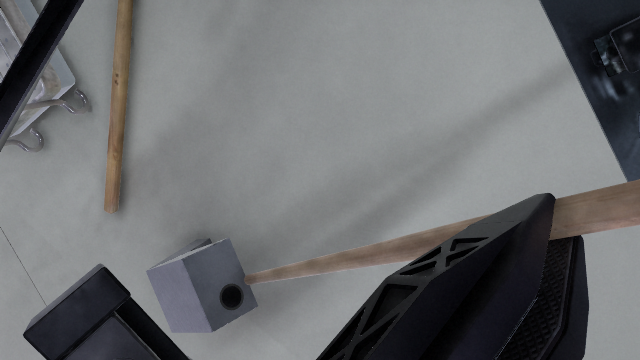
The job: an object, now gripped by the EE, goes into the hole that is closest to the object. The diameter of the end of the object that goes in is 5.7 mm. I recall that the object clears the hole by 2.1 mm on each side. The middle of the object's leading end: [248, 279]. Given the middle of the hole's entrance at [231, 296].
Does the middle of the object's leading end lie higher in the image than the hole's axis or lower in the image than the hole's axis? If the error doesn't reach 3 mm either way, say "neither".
higher
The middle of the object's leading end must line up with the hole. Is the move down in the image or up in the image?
down
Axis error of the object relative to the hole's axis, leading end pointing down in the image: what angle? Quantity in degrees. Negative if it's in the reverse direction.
0
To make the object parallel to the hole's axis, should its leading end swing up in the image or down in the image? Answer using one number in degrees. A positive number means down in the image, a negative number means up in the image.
0
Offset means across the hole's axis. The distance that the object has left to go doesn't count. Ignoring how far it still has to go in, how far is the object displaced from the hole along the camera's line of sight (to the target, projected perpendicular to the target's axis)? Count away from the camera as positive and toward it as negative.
+7.3 mm
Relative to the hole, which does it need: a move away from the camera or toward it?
toward
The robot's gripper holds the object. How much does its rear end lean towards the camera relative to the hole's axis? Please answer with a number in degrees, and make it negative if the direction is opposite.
0
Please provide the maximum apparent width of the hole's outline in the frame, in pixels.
22 px
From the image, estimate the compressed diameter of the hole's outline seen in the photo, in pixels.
19 px
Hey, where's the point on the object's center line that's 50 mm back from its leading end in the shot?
[303, 268]
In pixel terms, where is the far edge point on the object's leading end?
[253, 279]
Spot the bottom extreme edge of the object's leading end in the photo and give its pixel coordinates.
[249, 284]
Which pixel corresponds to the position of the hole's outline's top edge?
[230, 286]
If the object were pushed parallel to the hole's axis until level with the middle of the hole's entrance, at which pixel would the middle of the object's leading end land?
[244, 280]
